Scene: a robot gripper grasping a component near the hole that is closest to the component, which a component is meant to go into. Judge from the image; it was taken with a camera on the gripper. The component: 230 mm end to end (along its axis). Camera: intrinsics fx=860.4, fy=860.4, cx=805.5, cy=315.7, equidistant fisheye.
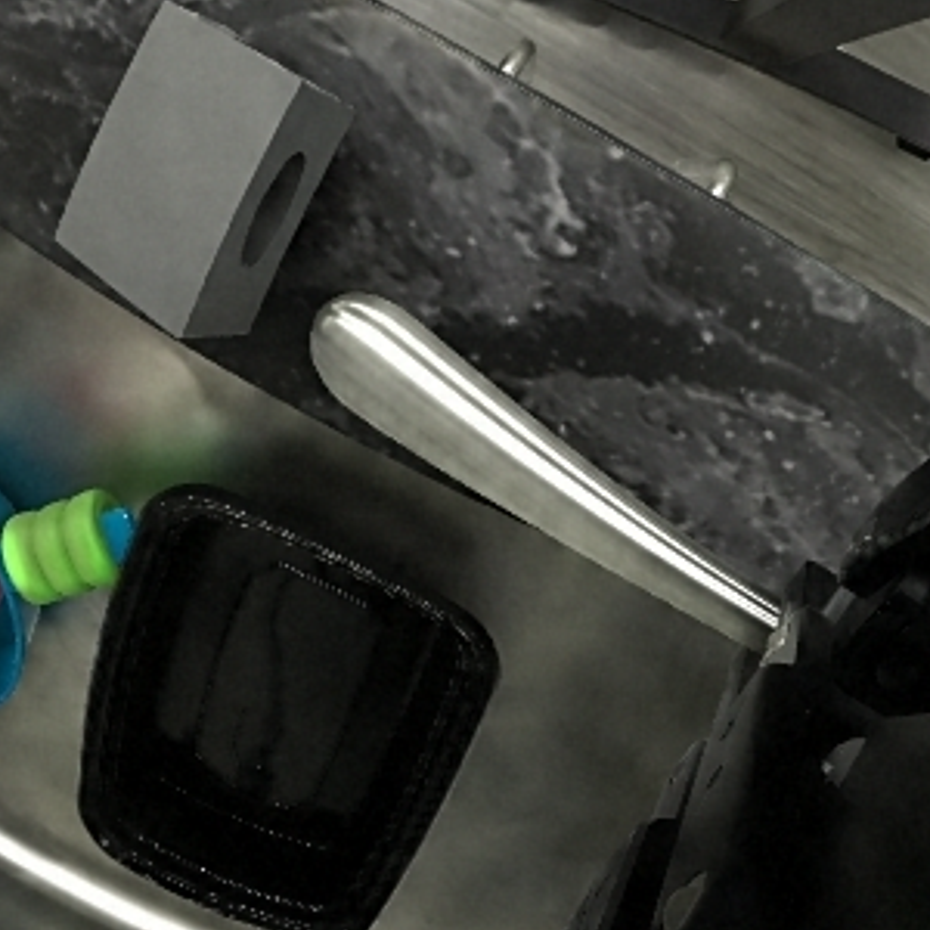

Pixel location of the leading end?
(318, 314)
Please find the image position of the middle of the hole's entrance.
(272, 210)
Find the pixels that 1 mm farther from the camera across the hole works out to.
2.8
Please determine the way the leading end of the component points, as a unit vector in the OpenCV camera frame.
[-0.83, -0.55, -0.06]
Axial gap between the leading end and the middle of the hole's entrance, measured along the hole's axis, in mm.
13 mm
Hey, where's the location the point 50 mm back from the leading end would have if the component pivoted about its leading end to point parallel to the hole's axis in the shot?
(551, 457)
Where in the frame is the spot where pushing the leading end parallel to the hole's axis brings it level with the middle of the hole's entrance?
(266, 279)
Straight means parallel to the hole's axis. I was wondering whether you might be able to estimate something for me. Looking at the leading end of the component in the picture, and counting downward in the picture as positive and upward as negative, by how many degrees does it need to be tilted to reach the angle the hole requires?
+5°
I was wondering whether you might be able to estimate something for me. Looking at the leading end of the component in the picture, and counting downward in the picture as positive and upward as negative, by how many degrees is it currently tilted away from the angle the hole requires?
-5°
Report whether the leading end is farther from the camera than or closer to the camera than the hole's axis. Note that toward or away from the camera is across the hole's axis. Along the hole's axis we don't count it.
farther
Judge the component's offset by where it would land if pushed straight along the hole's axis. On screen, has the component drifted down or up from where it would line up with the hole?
Down
